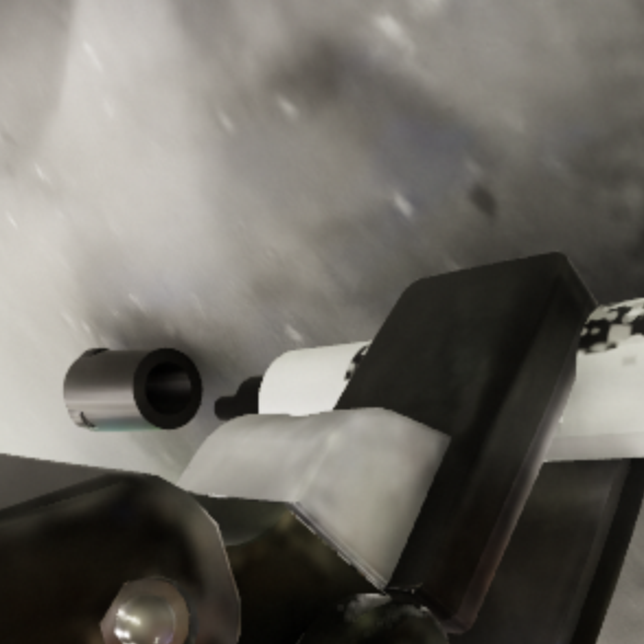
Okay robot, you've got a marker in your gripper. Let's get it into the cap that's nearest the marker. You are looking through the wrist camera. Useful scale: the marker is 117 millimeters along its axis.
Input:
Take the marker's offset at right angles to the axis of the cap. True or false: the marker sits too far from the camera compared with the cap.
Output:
False
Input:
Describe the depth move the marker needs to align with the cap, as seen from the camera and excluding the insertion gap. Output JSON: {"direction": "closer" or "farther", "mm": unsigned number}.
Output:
{"direction": "farther", "mm": 9.0}
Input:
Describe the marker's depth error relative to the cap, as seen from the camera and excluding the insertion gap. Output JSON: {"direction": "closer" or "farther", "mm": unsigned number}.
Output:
{"direction": "closer", "mm": 9.0}
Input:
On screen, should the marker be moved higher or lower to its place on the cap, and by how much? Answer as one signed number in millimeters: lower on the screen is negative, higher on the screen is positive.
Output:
+3.8 mm
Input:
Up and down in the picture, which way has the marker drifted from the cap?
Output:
Down
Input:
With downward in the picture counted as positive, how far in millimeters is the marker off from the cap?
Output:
+3.8 mm
